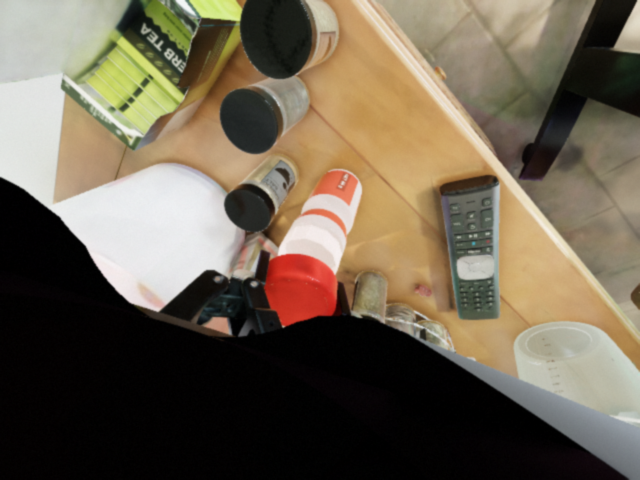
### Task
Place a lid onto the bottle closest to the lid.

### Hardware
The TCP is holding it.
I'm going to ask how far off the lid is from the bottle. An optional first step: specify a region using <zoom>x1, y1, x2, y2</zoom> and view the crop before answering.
<zoom>240, 210, 360, 330</zoom>
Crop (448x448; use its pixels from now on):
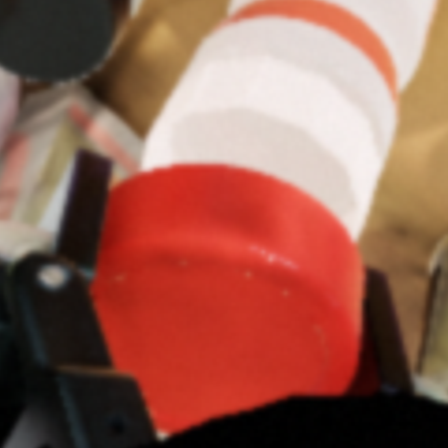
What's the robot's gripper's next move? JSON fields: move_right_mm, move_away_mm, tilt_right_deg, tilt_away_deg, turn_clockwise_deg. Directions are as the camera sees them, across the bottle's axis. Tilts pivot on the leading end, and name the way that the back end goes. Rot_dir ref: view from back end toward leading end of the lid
{"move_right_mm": 0.1, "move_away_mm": 0.3, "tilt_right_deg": -9, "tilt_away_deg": 4, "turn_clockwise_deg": 0}
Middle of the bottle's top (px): (250, 196)
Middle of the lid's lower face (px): (218, 272)
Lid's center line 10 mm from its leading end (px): (210, 312)
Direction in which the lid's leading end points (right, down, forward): [0.08, -0.60, 0.80]
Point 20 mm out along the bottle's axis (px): (222, 264)
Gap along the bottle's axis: 22.3 mm
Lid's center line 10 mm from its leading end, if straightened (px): (202, 311)
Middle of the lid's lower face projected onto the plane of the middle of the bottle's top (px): (250, 194)
